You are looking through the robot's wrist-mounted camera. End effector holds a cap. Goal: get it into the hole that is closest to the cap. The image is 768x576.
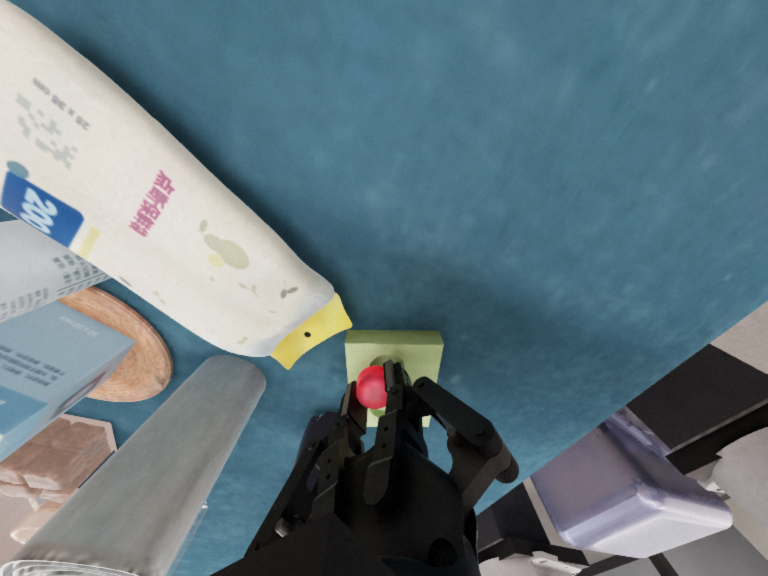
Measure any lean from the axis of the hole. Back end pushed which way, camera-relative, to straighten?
Away from the camera.
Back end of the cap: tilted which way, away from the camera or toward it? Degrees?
Toward the camera, 13.5°
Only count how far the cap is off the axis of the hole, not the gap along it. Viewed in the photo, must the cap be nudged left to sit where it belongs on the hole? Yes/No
No
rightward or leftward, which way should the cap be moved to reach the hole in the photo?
rightward
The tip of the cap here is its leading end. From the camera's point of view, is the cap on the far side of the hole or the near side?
The near side
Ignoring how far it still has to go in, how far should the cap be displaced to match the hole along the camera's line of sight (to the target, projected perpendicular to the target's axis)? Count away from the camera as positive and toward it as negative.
+3 mm
